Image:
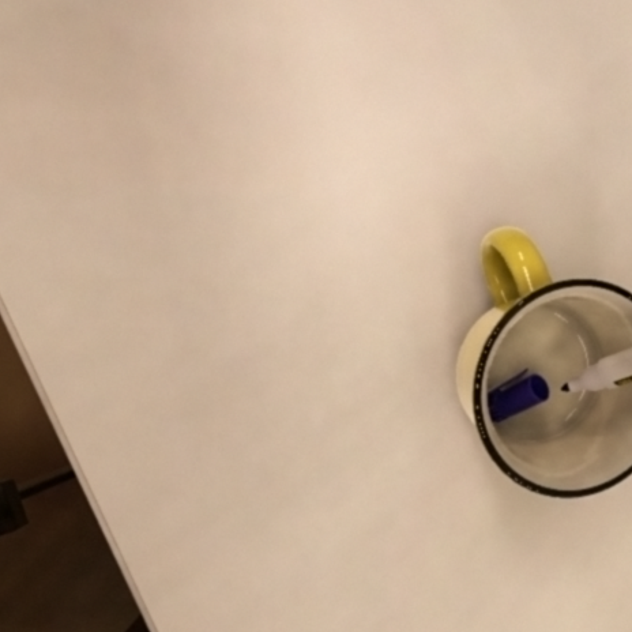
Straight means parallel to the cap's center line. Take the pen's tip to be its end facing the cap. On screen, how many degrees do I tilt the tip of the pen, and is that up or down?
5.6°, down

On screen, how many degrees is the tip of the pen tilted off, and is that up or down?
5.6°, up

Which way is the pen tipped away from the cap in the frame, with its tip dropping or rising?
rising

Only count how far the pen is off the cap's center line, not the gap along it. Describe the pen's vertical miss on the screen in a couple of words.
Too far down

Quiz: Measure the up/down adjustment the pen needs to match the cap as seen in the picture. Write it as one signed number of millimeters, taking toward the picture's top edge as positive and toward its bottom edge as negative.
+6 mm

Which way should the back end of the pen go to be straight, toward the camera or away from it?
Away from the camera, by 4.2°.
